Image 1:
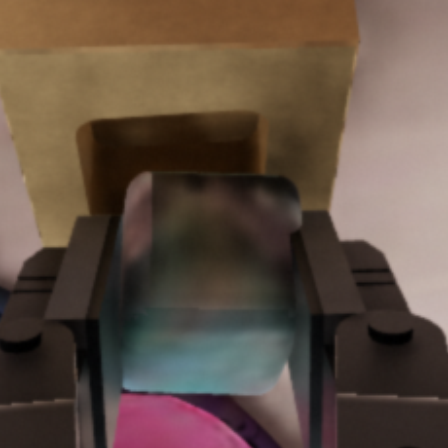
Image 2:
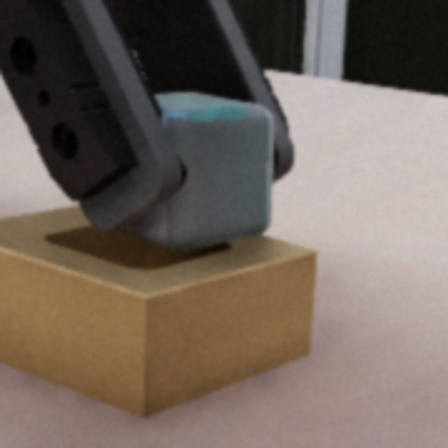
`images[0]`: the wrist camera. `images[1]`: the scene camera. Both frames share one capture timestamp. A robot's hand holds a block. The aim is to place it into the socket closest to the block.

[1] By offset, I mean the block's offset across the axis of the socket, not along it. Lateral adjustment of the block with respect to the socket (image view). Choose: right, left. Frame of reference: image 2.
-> Left

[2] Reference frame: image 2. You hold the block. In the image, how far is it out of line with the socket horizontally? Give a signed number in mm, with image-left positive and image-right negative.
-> -8.8 mm

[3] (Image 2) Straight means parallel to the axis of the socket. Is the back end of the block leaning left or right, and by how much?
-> Left, 2°

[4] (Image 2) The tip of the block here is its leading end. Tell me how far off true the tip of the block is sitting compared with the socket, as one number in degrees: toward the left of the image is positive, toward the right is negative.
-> -2°

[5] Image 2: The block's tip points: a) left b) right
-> b

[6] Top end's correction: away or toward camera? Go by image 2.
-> toward

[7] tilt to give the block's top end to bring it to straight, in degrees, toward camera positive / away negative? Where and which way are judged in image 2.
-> +2°

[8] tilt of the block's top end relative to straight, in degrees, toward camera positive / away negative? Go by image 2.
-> -2°

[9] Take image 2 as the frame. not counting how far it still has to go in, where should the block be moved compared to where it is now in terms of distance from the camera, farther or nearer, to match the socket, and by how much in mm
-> farther, 2.2 mm

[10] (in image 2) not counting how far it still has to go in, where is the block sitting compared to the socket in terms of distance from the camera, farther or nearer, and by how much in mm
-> nearer, 2.2 mm

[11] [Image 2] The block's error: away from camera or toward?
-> Toward the camera.
